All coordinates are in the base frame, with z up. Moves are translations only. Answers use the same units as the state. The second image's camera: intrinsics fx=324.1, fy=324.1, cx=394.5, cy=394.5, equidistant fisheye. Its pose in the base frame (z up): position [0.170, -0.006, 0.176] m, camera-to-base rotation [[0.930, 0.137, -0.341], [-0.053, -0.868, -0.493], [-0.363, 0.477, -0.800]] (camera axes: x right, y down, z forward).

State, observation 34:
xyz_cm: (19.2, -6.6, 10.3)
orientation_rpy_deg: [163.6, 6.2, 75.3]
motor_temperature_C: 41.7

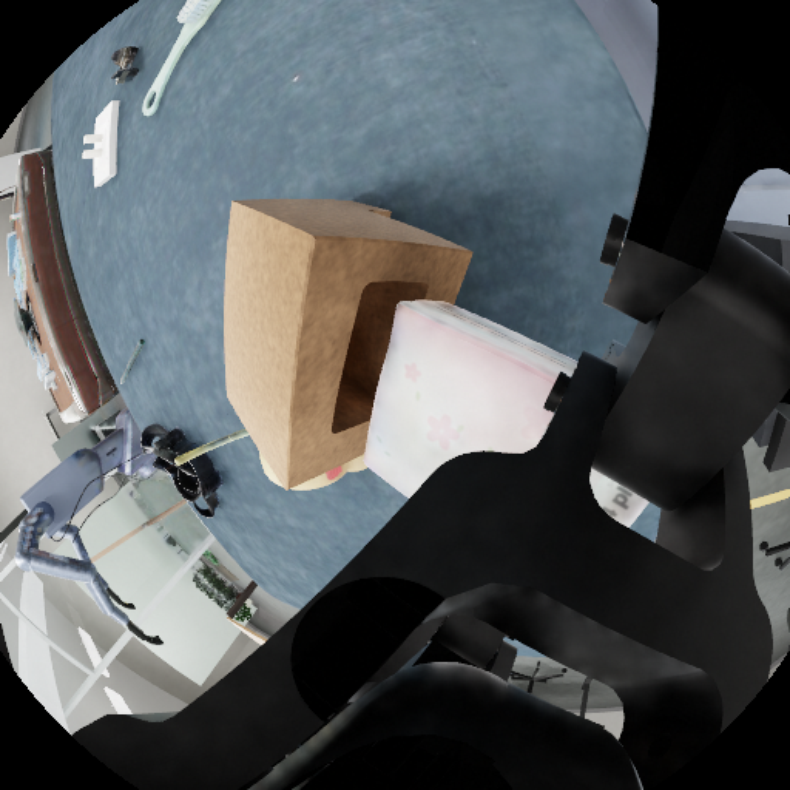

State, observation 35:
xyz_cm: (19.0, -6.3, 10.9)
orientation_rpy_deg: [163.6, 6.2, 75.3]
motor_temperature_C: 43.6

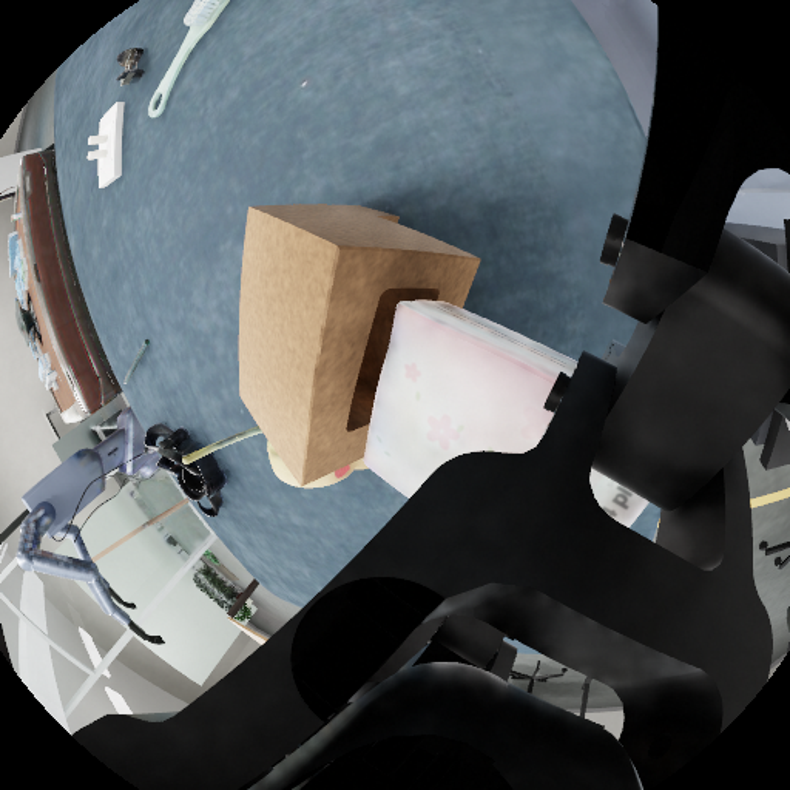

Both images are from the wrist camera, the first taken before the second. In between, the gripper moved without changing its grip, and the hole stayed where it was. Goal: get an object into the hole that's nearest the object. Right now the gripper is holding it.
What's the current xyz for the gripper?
(19.0, -6.3, 10.9)
